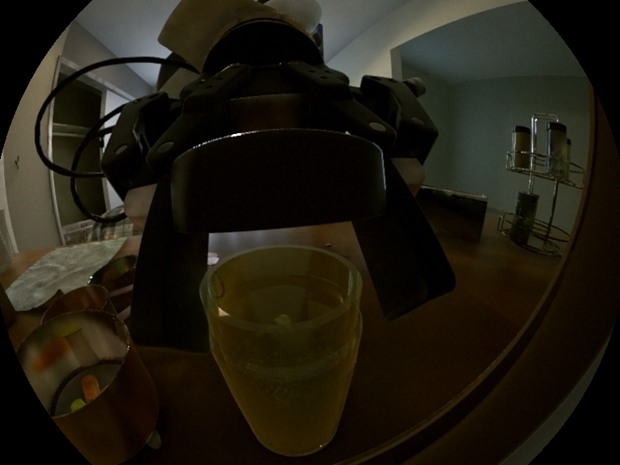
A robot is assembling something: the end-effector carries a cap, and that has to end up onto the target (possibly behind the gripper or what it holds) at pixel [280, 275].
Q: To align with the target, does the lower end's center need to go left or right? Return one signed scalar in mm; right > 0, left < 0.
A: -1

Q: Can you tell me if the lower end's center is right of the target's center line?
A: Yes
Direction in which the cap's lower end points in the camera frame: [0.07, 0.99, 0.14]

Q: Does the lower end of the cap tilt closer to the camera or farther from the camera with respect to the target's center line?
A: Closer

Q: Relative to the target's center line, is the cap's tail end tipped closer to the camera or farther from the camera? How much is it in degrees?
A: Farther, 12°
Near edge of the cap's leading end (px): (280, 229)

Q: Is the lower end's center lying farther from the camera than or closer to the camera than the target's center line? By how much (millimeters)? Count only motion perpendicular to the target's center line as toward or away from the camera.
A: 0 mm
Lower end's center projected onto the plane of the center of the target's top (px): (282, 274)
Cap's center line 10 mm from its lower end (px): (276, 171)

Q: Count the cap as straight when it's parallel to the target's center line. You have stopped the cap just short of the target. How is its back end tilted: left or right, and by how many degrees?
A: Left, 3°

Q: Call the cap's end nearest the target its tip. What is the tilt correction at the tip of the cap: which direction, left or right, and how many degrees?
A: Left, 3°
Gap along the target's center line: 14 mm
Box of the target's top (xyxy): [199, 245, 362, 331]
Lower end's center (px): (280, 217)
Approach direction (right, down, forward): [0.00, 0.94, 0.33]
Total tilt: 12°
